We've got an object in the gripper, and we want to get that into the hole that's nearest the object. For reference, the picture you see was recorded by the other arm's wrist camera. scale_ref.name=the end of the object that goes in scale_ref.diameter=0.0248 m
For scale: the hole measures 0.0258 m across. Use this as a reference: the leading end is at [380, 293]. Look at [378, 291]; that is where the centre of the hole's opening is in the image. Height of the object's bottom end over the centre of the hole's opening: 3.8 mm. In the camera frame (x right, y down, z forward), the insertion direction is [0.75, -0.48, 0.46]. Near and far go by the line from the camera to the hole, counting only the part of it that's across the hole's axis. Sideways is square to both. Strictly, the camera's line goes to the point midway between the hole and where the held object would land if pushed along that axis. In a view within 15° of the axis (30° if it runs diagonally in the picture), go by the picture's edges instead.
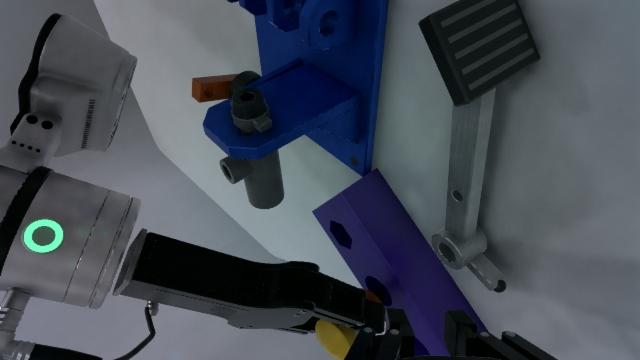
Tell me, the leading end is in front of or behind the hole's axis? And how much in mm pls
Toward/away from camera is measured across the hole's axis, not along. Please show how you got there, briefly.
Leading end at [380, 293], hole at [378, 291]
Gap along the axis ≈ 3.8 mm
Pushed straight in, it lands at [384, 290]
Its miss has a component of 5.3 px toward the viewer
Scale that way ≈ 0.6 px/mm
Offset = 5.3 / 0.6 = 8.8 mm
=> 8.8 mm in front
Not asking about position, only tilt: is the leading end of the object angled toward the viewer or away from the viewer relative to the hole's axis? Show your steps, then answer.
If it were straight, the object would be seen about 65° from end-on
It's seen about 52° from end-on
Its back end leans 65 - 52 = 13° toward the viewer, so its leading end points away from the viewer
=> away
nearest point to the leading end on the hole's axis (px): [374, 294]
